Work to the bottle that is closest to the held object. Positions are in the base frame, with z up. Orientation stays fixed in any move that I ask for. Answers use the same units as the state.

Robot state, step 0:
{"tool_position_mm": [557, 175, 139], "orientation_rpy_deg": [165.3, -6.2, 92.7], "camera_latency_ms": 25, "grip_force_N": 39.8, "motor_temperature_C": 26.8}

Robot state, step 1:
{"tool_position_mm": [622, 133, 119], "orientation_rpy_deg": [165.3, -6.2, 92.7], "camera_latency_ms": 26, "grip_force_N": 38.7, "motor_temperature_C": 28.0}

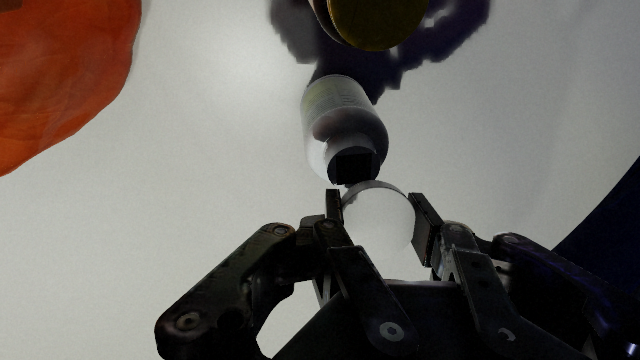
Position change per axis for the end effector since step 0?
[65, -42, -20]
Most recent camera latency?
26 ms
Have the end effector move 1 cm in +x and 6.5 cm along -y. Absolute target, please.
[632, 68, 119]
